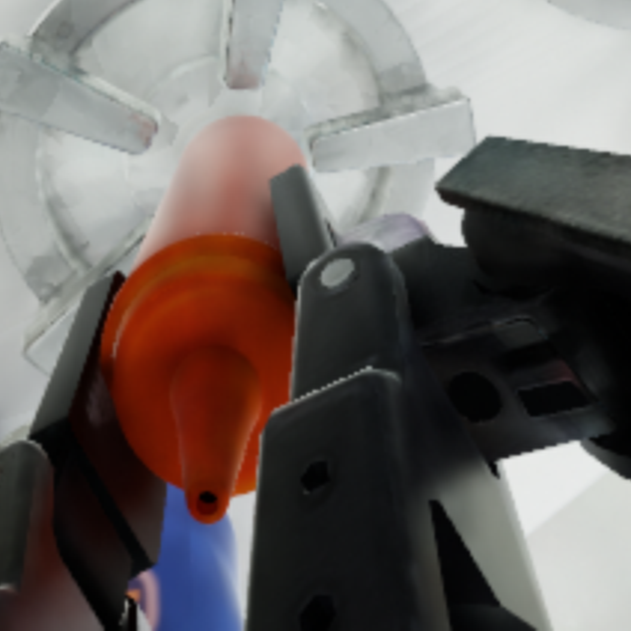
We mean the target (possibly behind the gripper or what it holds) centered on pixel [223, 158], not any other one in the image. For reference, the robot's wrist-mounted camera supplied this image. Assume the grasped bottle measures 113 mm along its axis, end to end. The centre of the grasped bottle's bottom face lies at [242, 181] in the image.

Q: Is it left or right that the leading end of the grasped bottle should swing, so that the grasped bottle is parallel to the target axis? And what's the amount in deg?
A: Left, 8.0°
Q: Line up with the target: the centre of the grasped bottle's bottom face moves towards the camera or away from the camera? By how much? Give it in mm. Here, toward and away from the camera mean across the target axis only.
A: Towards, 1.2 mm
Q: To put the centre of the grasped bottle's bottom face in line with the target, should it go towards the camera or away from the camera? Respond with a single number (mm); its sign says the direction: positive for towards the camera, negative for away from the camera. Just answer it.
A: 1.2
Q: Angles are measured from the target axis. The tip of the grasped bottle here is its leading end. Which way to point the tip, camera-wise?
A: Toward the camera.
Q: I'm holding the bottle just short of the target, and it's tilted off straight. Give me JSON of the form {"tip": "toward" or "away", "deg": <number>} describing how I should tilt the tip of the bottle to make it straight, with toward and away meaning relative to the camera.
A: {"tip": "toward", "deg": 11.1}
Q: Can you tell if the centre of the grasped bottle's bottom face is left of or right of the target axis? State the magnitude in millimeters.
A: Right, 2.8 mm
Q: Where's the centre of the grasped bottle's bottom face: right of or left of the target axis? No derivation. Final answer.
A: Right
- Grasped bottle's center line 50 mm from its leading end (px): [233, 259]
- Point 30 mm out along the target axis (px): [240, 208]
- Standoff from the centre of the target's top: 15.1 mm
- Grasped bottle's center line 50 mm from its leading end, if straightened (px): [283, 293]
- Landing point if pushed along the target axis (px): [234, 158]
